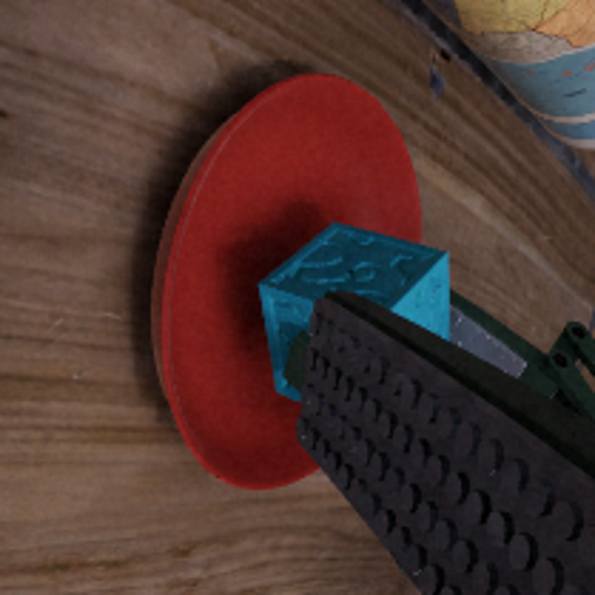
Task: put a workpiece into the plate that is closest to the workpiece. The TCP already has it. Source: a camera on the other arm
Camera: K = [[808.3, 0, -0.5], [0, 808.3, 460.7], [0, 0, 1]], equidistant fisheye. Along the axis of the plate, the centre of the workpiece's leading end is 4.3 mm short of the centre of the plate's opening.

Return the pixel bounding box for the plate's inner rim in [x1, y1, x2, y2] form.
[169, 80, 419, 485]

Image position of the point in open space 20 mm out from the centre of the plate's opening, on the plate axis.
(359, 301)

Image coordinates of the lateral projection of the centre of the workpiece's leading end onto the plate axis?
(326, 292)

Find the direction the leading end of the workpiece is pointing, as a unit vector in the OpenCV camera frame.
[-0.57, -0.37, 0.73]

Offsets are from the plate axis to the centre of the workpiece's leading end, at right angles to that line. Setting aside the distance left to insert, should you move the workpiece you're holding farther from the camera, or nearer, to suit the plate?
Farther

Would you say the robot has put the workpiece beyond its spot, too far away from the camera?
No

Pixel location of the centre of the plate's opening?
(318, 290)

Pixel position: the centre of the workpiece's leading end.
(306, 306)

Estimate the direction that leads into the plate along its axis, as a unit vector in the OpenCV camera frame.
[-0.54, -0.35, 0.77]

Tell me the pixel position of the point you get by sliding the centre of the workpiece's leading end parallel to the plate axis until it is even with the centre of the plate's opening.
(297, 304)

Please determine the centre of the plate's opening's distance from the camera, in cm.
33.2 cm

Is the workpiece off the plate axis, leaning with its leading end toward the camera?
Yes

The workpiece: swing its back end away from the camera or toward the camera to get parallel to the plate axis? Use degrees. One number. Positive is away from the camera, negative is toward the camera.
-3
